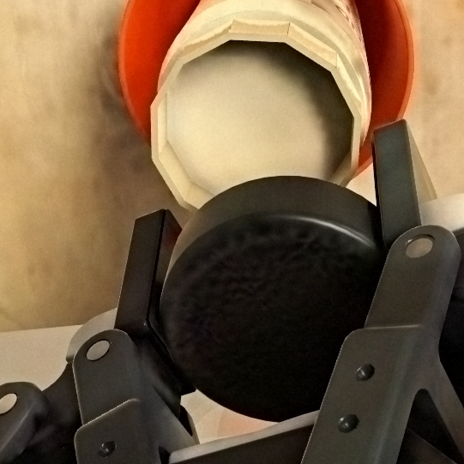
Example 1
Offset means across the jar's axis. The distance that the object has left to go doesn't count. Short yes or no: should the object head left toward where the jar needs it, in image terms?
Yes

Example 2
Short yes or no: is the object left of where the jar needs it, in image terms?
No

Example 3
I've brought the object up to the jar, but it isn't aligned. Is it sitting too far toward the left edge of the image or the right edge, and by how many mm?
The right edge, 11 mm

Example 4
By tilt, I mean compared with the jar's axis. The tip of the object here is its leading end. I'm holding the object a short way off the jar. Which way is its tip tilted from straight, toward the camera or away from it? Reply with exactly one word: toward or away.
toward

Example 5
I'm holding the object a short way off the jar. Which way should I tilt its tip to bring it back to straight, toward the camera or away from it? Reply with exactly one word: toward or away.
away

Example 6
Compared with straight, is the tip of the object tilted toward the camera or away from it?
The tip is tilted 7° toward the camera.

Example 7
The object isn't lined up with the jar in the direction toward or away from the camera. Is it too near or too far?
Too far

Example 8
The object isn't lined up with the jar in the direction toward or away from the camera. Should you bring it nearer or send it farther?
Nearer
